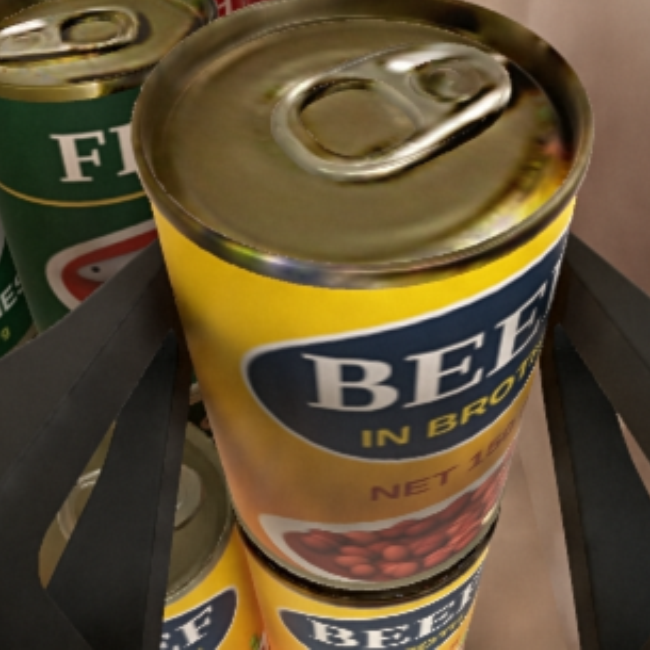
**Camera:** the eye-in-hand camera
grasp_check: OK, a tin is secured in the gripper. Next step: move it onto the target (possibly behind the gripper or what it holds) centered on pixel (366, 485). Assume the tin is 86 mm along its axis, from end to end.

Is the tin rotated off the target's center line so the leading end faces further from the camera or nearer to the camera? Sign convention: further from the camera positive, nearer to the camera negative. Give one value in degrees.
6.2

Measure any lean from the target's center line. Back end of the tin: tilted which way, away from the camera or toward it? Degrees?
Toward the camera, 6.2°

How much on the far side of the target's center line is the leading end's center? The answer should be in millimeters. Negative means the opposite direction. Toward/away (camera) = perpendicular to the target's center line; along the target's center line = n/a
-0.2

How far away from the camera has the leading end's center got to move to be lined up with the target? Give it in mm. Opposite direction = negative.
0.2
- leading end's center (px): [366, 463]
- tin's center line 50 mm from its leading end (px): [364, 301]
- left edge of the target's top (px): [230, 482]
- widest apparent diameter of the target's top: 270 px
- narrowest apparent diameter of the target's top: 218 px
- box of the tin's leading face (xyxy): [226, 354, 506, 590]
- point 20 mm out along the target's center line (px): [365, 427]
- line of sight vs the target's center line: 32.6°
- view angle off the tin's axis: 28.0°
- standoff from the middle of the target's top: 8.3 mm
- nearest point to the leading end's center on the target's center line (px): [366, 462]
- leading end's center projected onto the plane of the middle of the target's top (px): [366, 486]
